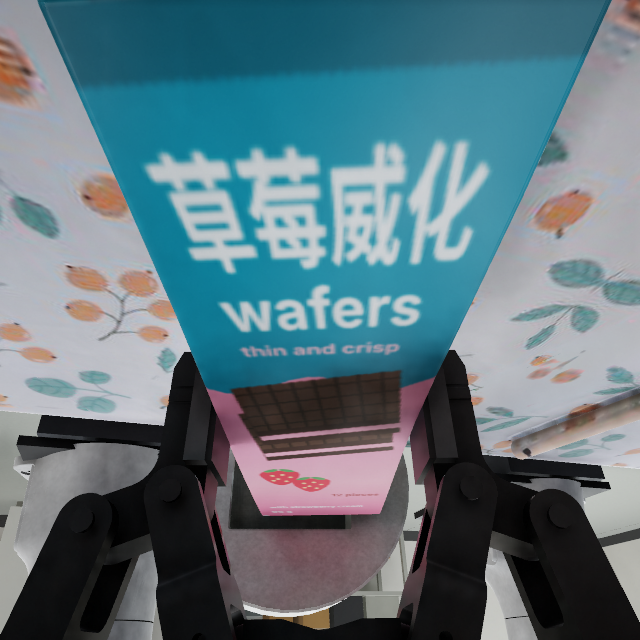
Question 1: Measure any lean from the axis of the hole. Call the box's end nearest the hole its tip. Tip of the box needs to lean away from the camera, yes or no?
No
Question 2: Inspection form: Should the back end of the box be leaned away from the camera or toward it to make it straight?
The back end should be leaned 3° away from the camera.
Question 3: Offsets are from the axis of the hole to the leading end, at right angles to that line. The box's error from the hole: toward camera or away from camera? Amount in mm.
Away from camera, 7.5 mm.
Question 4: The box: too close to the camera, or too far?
Too far
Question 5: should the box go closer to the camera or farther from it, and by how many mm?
closer to the camera, 7.5 mm
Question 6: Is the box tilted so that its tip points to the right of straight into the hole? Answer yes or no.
yes
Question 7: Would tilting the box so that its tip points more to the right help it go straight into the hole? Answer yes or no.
no
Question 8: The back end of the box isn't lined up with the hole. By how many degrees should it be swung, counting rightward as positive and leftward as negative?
+7°
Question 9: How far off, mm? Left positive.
-11.1 mm
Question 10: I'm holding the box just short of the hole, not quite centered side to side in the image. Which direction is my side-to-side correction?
Leftward.
